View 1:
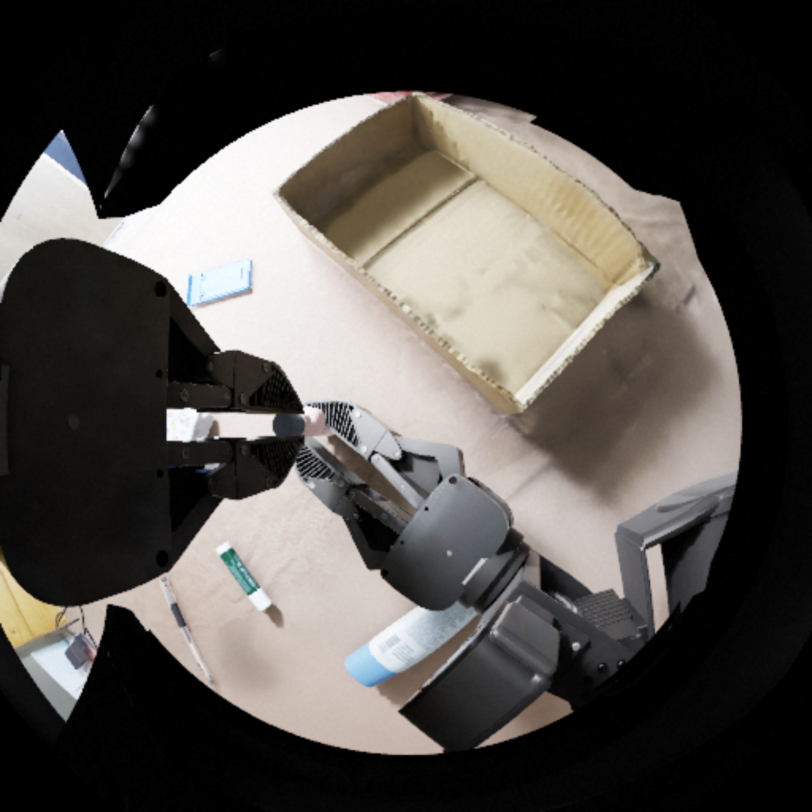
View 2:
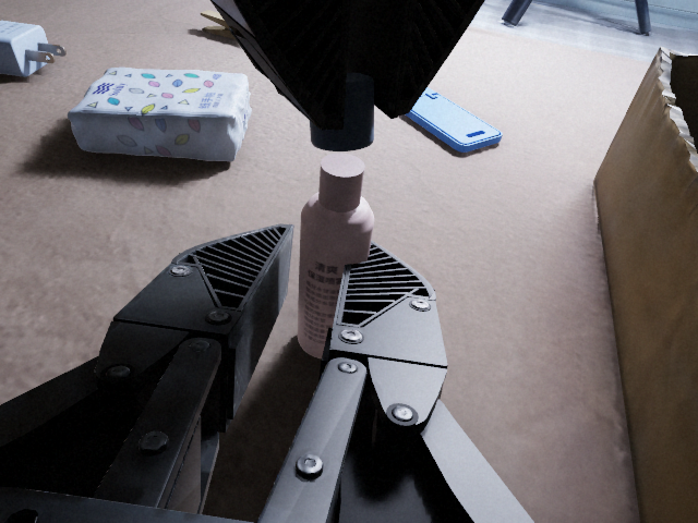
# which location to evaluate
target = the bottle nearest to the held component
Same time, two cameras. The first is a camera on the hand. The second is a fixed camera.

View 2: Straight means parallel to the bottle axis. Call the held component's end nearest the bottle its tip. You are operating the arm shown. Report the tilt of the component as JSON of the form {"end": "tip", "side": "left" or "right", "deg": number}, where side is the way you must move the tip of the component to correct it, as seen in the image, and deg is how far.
{"end": "tip", "side": "left", "deg": 7}
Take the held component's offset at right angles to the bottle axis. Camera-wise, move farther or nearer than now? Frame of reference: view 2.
Farther
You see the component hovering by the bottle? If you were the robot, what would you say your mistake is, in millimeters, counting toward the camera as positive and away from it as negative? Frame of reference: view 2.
+3.9 mm
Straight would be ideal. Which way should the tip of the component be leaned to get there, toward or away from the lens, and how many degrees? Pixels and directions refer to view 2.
Away from the lens, 12°
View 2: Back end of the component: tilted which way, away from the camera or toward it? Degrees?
Away from the camera, 12°
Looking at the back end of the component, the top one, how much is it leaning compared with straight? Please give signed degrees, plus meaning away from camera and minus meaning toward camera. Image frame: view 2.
+12°
